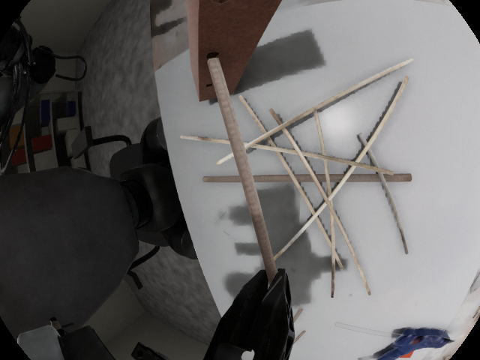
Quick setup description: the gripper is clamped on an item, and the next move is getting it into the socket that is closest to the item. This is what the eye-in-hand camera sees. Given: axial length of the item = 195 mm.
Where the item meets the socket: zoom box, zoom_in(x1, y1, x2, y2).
zoom_in(170, 30, 270, 130)
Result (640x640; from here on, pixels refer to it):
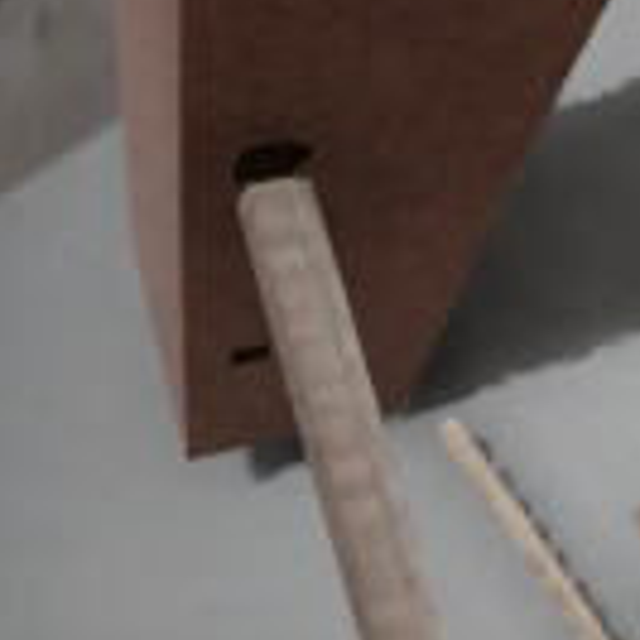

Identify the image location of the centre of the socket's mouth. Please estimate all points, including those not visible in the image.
[272, 163]

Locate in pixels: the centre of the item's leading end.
[274, 197]

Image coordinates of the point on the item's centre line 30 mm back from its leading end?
[365, 516]

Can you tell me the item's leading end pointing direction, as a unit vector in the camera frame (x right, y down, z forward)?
[-0.27, -0.95, -0.14]

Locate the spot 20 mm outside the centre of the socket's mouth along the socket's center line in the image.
[327, 356]

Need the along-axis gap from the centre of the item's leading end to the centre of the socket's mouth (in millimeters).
5 mm

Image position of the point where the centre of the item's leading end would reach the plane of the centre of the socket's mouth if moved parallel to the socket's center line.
[260, 149]

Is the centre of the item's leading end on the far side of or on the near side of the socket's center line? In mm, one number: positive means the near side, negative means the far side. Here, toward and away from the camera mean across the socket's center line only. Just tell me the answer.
3

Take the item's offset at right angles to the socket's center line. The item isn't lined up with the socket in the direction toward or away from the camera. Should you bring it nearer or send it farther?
Farther
